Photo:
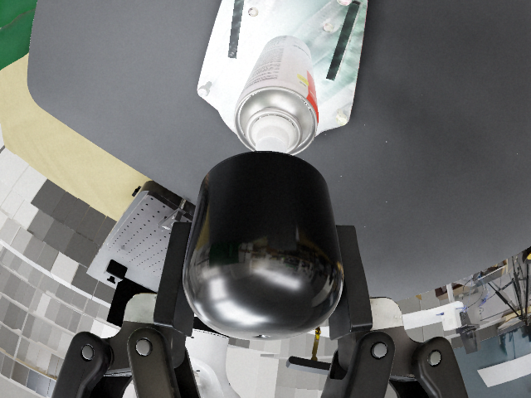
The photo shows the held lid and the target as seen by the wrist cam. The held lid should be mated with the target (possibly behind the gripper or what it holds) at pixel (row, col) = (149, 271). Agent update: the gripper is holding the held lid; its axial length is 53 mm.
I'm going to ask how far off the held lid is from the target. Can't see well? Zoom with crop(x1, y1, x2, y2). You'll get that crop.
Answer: crop(160, 50, 430, 320)
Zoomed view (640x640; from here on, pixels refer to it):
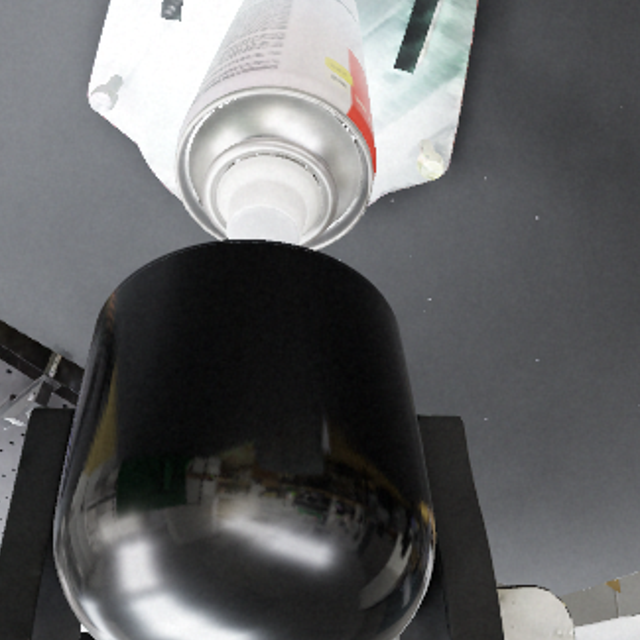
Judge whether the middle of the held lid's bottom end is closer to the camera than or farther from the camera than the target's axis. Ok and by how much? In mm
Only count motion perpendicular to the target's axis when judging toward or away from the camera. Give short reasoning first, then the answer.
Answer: Leading end at [246, 361], target at [263, 236]
Gap along the axis ≈ 37.7 mm
Pushed straight on, it lands at [267, 228]
Its miss has a component of 9.3 px closer to the camera
Scale that way ≈ 3.58 px/mm
Offset = 9.3 / 3.58 = 2.6 mm
=> 2.6 mm closer
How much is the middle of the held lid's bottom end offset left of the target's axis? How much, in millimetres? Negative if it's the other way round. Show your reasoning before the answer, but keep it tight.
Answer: Leading end at [246, 361], target at [263, 236]
Gap along the axis ≈ 37.7 mm
Pushed straight on, it lands at [267, 228]
Its miss has a component of 2.9 px right
Scale that way ≈ 4.6 px/mm
Offset = 2.9 / 4.6 = 0.6 mm
=> -0.6
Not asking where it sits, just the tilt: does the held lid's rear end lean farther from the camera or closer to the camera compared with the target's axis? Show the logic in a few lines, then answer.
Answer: Leading end at [246, 361]
30 mm back along its center line: [244, 521]
If it were straight, that would be at [222, 522]
The difference has a component of 3.4 px closer to the camera
At about 2.76 px/mm, that's 3.4 / 2.76 = 1.2 mm
Its rear end leans asin(1.2 / 30) = 2° that way, so its leading end points farther from the camera
=> closer
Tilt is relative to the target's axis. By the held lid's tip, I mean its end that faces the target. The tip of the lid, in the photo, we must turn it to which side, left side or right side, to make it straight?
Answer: right
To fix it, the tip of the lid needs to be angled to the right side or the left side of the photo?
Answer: It needs to be angled to the right side.
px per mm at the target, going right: 4.6
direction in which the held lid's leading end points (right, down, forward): [0.01, -0.74, 0.67]
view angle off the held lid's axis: 49°
